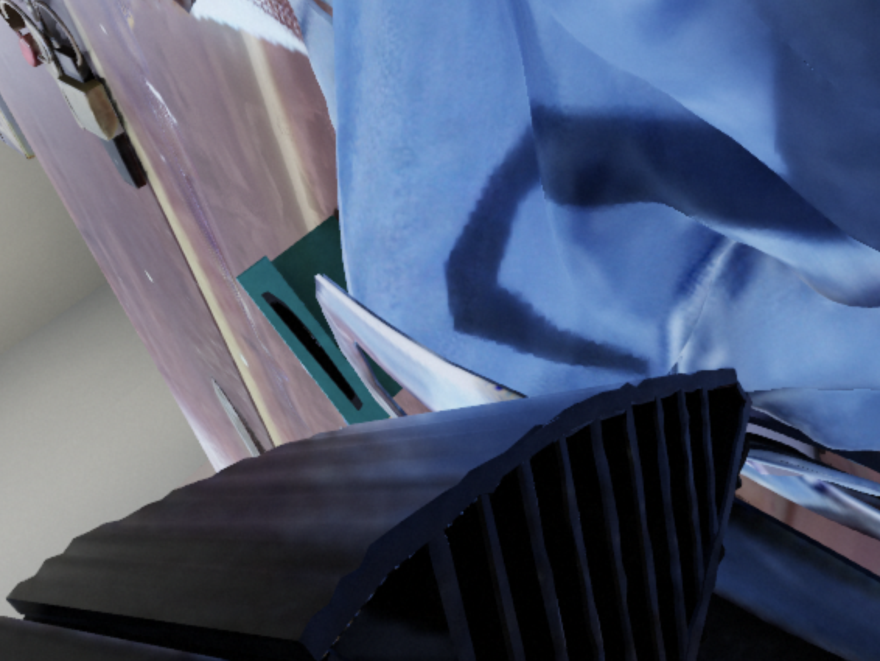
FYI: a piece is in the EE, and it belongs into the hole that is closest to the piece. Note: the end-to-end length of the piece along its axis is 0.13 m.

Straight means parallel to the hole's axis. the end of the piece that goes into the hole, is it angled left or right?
left

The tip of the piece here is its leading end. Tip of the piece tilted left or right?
Left

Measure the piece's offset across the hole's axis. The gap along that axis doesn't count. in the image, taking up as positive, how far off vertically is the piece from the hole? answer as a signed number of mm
-1.4 mm

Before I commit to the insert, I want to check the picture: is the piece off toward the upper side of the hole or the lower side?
It's off toward the lower side in the picture.

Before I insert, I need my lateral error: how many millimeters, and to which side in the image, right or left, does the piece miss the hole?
4.0 mm, right

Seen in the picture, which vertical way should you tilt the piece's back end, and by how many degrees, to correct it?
Up, 9.3°

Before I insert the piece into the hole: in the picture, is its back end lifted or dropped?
Dropped
